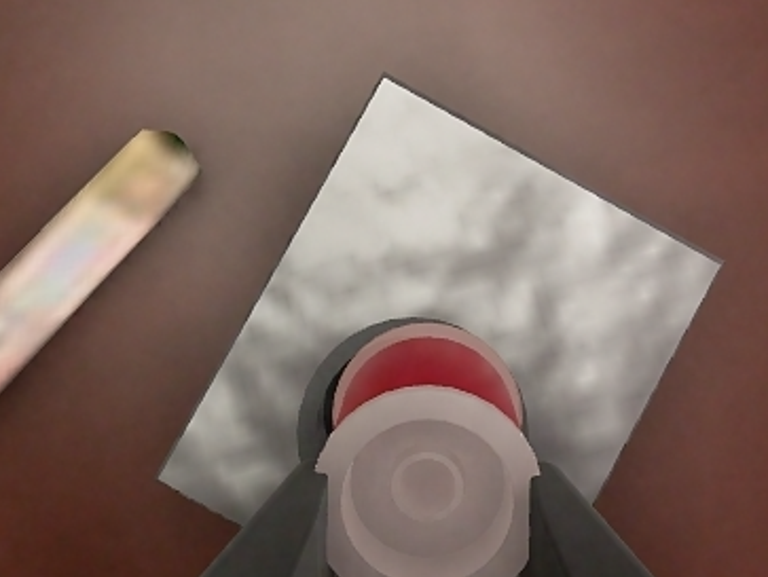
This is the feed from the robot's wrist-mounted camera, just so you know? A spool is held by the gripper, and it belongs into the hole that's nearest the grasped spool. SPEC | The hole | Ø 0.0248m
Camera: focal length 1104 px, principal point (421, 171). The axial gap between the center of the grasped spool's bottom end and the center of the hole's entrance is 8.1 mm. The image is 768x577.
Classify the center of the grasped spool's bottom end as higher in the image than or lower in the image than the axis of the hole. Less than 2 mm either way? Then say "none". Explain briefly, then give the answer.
Leading end at (427, 413), hole at (412, 433)
Gap along the axis ≈ 8.1 mm
Pushed straight in, it lands at (425, 402)
Its miss has a component of 30.8 px up in the image
Scale that way ≈ 7.87 px/mm
Offset = 30.8 / 7.87 = 3.9 mm
=> higher
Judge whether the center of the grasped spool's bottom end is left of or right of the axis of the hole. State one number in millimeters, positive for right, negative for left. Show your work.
Leading end at (427, 413), hole at (412, 433)
Gap along the axis ≈ 8.1 mm
Pushed straight in, it lands at (425, 402)
Its miss has a component of 12.3 px right
Scale that way ≈ 7.8 px/mm
Offset = 12.3 / 7.8 = 1.6 mm
=> 1.6
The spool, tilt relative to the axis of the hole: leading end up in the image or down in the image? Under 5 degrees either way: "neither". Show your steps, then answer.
Leading end at (427, 413)
20 mm back along its center line: (427, 474)
If it were straight, that would be at (433, 446)
The difference has a component of 28.7 px down in the image
At about 9.83 px/mm, that's 28.7 / 9.83 = 2.9 mm
Its rear end leans asin(2.9 / 20) = 8° that way, so its leading end points up in the image
=> up
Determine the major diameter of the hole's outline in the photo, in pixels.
197 px
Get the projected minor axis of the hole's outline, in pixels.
192 px
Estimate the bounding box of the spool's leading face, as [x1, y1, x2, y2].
[333, 321, 520, 503]
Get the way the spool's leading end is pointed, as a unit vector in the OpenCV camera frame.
[0.01, -0.10, 1.00]
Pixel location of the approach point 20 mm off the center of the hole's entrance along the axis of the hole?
(416, 467)
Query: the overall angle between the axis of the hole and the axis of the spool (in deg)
9 degrees
